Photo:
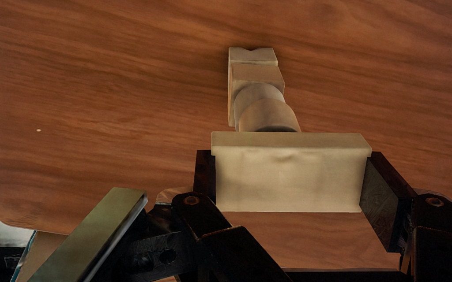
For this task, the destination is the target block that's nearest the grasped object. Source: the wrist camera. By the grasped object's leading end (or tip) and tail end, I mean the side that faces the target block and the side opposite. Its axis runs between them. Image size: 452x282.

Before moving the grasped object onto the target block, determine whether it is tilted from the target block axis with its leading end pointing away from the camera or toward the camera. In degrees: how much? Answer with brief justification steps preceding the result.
If it were straight, the grasped object would be seen about 32° from end-on
It's seen about 28° from end-on
Its tail end leans 32 - 28 = 4° toward the camera, so its leading end points away from the camera
Answer: away, 4°

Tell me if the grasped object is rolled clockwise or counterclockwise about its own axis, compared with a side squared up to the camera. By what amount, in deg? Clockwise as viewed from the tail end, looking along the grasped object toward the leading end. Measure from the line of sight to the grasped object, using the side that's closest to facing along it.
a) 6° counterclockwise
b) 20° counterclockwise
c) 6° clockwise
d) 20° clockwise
d

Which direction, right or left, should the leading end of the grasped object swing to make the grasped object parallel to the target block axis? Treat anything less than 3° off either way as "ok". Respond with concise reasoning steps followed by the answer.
Leading end at (283, 163)
10 mm back along its center line: (287, 174)
If it were straight, that would be at (287, 176)
The difference has a component of 0.5 px right
At about 2.55 px/mm, that's 0.5 / 2.55 = 0.2 mm
Its tail end leans asin(0.2 / 10) = 1° that way, so its leading end points left
Answer: ok

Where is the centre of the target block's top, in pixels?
(274, 154)

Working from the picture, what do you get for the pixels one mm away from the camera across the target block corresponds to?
2.0

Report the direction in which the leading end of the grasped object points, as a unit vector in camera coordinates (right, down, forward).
[-0.02, -0.40, 0.92]

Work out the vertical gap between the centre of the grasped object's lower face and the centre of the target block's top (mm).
8.3 mm

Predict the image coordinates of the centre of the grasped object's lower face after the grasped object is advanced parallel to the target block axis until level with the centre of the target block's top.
(281, 153)
